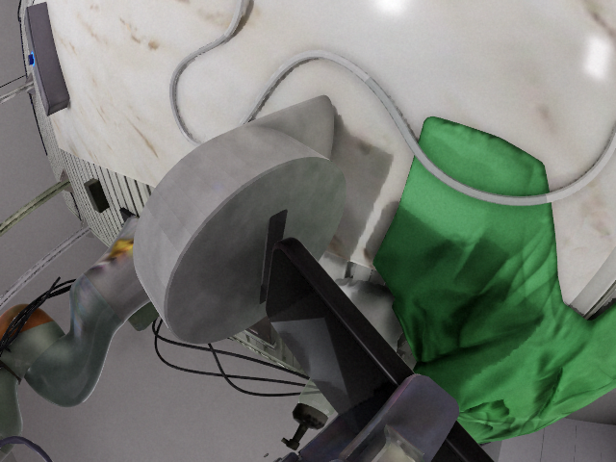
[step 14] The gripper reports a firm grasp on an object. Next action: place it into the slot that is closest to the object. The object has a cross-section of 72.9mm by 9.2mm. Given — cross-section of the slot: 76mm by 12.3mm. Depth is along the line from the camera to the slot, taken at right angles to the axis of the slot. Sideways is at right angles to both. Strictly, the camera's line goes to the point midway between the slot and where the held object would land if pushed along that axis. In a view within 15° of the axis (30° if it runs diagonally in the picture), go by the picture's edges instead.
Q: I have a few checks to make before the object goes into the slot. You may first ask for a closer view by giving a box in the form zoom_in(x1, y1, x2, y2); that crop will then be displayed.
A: zoom_in(160, 130, 480, 450)
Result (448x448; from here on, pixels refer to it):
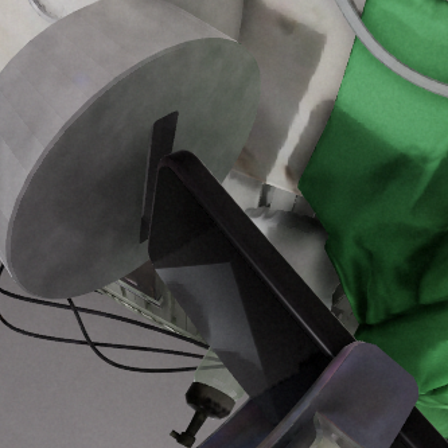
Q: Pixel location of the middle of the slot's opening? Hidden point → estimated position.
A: (155,188)
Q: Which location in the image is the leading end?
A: (159,207)
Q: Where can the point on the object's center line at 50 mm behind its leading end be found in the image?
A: (240,314)
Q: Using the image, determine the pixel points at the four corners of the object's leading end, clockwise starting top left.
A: (156,154), (180,145), (161,242), (145,251)
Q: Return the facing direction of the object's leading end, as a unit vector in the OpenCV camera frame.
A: [-0.58, -0.65, 0.49]
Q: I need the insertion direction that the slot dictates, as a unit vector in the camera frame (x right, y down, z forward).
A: [-0.71, -0.58, 0.40]
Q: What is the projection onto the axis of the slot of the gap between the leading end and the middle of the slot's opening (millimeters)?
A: 7.6 mm
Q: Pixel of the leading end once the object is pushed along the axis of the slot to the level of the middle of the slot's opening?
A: (146,194)
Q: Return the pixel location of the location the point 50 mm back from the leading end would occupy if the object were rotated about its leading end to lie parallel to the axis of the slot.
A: (259,298)
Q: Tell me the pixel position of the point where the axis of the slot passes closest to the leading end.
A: (168,201)
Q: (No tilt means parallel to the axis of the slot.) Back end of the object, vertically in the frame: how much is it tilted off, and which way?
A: 9.2°, down
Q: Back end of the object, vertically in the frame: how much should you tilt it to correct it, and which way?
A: 9.2°, up
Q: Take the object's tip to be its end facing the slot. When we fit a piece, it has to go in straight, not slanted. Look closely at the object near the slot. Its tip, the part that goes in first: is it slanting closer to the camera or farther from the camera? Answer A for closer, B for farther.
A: B
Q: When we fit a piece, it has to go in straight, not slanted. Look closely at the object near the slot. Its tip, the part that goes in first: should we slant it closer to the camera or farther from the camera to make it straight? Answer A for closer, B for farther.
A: A
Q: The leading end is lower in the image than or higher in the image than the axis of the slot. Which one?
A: Lower
